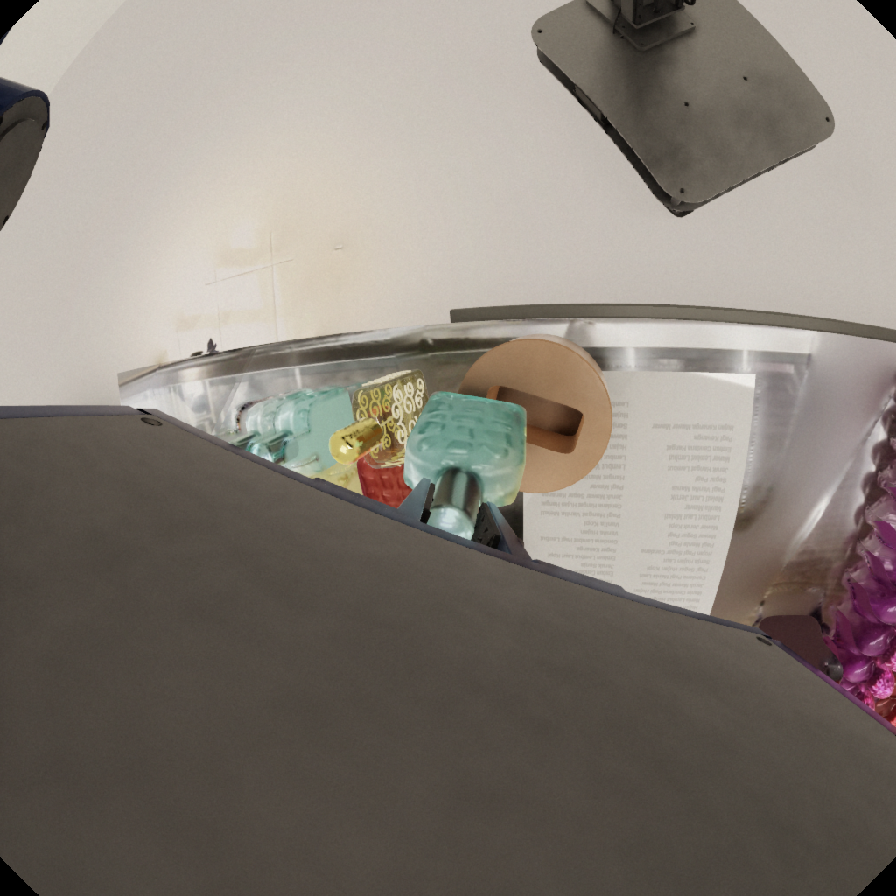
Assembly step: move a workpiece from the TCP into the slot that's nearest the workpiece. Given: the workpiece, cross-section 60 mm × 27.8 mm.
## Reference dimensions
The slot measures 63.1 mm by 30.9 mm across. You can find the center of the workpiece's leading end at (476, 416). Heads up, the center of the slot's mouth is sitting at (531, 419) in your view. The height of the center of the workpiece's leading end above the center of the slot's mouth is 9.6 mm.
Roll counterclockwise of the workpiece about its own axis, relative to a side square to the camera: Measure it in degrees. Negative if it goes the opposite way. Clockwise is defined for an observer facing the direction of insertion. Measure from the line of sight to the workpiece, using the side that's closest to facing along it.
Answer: 4.9

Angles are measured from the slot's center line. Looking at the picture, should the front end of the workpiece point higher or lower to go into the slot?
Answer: lower

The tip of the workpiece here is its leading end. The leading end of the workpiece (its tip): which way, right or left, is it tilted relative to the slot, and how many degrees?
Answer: Left, 9.1°

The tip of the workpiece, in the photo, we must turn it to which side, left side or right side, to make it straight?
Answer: right

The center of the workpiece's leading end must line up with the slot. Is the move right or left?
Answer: right

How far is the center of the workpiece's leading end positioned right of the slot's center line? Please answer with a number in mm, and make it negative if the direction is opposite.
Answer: -33.3

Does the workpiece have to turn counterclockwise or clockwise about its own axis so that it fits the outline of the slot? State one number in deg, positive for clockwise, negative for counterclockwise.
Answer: 3.7

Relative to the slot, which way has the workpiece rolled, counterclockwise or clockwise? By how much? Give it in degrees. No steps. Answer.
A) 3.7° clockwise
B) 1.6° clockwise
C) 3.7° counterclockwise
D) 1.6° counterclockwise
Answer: C

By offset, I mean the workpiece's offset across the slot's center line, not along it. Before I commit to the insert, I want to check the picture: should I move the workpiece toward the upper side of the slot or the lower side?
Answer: Move it toward the lower side in the picture.

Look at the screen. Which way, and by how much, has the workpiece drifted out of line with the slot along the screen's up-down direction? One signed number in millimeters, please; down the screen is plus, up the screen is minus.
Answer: -1.4 mm
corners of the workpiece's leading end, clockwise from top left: (431, 388), (527, 405), (519, 443), (427, 427)
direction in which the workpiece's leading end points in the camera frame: [0.17, -0.49, 0.86]
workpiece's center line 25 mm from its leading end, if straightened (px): (464, 427)
